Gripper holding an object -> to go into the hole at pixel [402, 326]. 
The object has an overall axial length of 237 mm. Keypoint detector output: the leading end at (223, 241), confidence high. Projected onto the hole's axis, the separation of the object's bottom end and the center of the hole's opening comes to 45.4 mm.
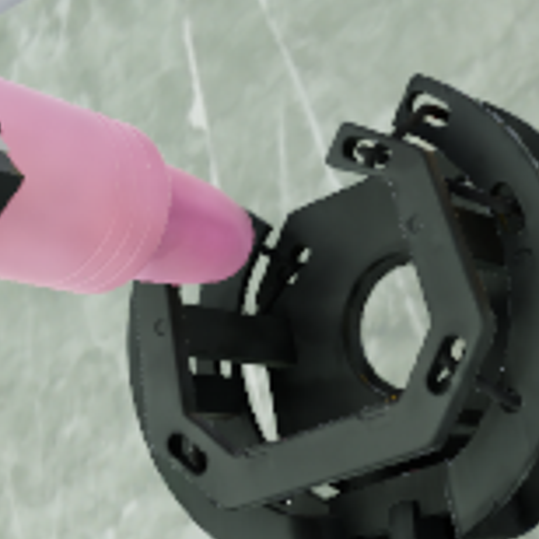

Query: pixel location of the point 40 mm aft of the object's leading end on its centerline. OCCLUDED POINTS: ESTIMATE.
(88, 203)
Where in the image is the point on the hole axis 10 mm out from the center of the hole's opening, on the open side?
(379, 320)
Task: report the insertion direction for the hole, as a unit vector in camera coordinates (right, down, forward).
[0.59, 0.22, 0.78]
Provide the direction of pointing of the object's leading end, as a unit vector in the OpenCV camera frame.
[0.59, 0.23, 0.77]
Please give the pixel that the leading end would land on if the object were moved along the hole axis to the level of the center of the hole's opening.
(344, 272)
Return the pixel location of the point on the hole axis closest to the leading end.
(283, 300)
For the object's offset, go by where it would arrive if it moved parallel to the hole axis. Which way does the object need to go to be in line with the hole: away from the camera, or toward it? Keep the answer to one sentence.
It needs to go toward the camera.
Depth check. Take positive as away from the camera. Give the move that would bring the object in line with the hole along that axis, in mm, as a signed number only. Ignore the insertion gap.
-17.9
